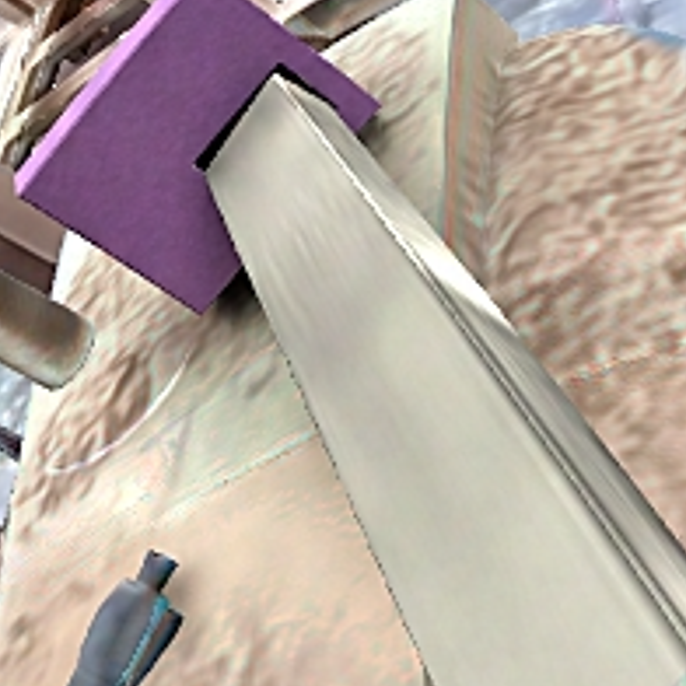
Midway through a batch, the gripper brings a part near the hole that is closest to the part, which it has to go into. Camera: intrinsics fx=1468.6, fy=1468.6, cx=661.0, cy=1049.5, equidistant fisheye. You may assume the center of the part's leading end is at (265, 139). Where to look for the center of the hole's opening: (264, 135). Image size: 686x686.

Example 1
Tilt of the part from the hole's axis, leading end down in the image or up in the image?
up

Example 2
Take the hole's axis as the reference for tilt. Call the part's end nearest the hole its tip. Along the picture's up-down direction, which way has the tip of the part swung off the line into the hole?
Upward

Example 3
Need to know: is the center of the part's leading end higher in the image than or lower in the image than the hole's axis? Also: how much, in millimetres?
lower, 0.2 mm
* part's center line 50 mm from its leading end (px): (304, 200)

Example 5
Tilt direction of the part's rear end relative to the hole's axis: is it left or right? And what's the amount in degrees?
left, 2°

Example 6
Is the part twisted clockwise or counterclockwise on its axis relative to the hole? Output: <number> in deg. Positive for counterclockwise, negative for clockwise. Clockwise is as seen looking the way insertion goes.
7

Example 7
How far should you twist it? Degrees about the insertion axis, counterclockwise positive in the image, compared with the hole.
-7

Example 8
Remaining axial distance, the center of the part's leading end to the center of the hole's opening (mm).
Unclear when looking along the axis: probably 0 to 15 mm. A side view would settle it.
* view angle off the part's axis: 17°
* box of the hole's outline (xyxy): [190, 61, 339, 209]
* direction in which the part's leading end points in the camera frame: [-0.37, -0.74, 0.56]
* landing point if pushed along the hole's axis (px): (263, 136)
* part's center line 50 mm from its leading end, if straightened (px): (309, 181)
